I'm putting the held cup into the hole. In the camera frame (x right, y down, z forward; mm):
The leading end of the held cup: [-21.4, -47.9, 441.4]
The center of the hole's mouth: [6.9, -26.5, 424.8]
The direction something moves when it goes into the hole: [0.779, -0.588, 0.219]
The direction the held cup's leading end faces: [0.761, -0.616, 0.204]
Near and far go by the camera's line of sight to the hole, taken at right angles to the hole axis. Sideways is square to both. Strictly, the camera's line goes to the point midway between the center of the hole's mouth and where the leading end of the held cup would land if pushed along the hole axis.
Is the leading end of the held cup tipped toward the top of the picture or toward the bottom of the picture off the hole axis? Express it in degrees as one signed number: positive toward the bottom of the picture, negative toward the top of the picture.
-2

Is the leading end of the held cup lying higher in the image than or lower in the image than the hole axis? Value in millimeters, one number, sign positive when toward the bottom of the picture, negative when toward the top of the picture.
-32.6

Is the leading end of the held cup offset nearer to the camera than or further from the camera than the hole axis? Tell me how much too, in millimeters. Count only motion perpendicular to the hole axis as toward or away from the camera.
Further, 21.0 mm

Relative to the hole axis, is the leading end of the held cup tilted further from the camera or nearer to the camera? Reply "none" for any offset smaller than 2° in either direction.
none
